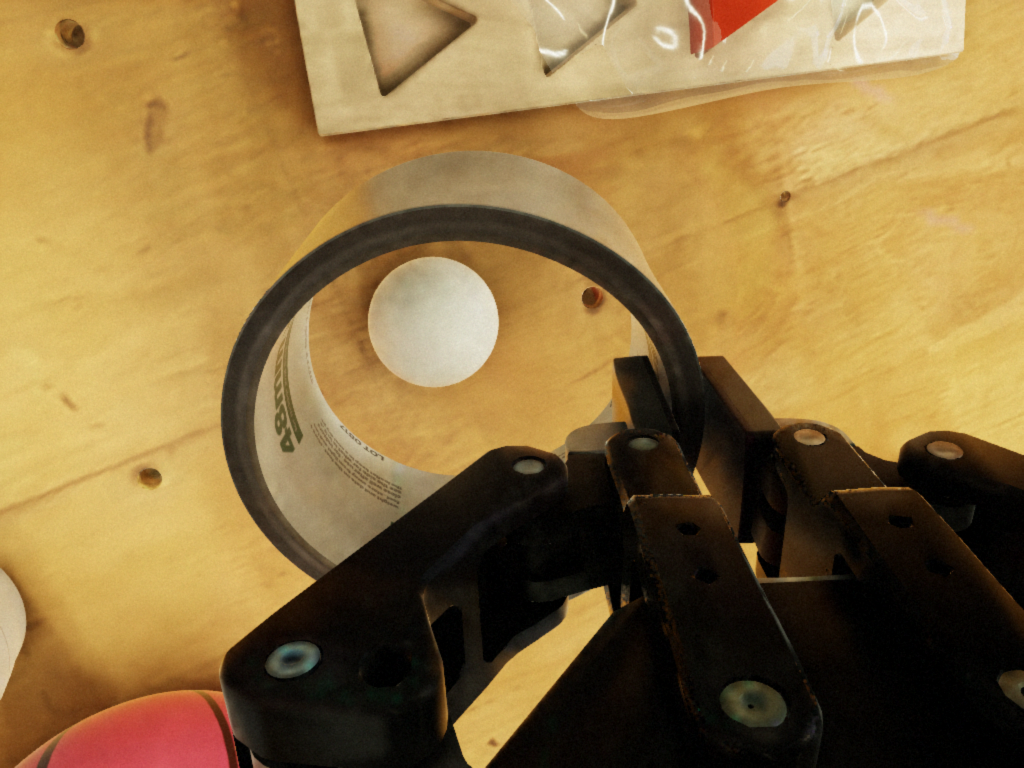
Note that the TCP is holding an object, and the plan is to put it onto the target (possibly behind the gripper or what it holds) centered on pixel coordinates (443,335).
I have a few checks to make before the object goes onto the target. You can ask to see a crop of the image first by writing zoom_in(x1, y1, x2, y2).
zoom_in(160, 0, 700, 540)
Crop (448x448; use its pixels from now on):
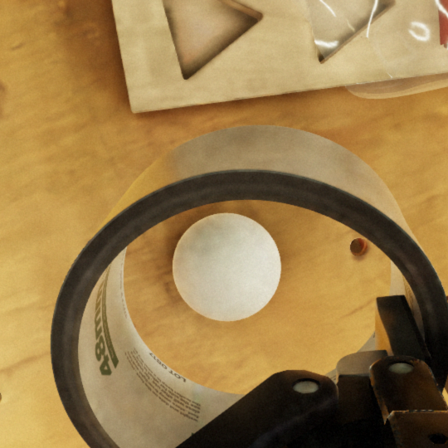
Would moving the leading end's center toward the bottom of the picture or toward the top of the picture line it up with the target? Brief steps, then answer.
Leading end at [255, 280], target at [234, 278]
Gap along the axis ≈ 35.3 mm
Pushed straight on, it lands at [237, 258]
Its miss has a component of 19.3 px toward the top of the picture
Scale that way ≈ 2.87 px/mm
Offset = 19.3 / 2.87 = 6.7 mm
Answer: down
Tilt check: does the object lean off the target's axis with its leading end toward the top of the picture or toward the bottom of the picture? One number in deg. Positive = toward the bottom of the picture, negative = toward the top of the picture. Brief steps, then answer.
Leading end at [255, 280]
30 mm back along its center line: [250, 326]
If it were straight, that would be at [276, 305]
The difference has a component of 21.0 px toward the bottom of the picture
At about 3.84 px/mm, that's 21.0 / 3.84 = 5.5 mm
Its rear end leans asin(5.5 / 30) = 11° that way, so its leading end points toward the top of the picture
Answer: -11
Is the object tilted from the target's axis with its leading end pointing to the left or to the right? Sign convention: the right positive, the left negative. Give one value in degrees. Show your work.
Leading end at [255, 280]
30 mm back along its center line: [250, 326]
If it were straight, that would be at [276, 305]
The difference has a component of 24.9 px to the left
At about 3.92 px/mm, that's 24.9 / 3.92 = 6.4 mm
Its rear end leans asin(6.4 / 30) = 12° that way, so its leading end points to the right
Answer: 12
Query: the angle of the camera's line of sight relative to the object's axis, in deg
23
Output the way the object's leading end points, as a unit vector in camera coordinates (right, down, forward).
[-0.01, -0.44, 0.90]
